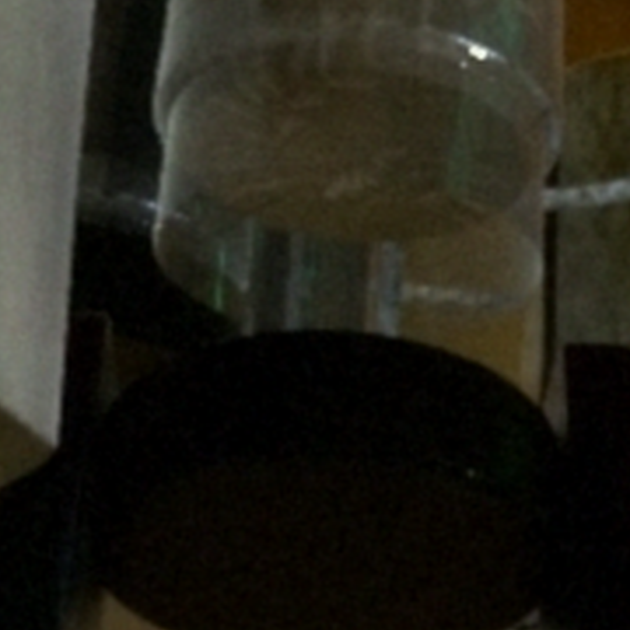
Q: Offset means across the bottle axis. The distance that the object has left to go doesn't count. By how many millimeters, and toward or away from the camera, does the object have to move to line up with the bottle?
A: 3.1 mm toward the camera.
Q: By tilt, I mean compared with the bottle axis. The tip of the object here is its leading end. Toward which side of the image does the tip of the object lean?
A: Left
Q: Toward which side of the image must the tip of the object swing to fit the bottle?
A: Right
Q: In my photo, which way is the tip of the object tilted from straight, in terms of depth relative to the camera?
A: Away from the camera
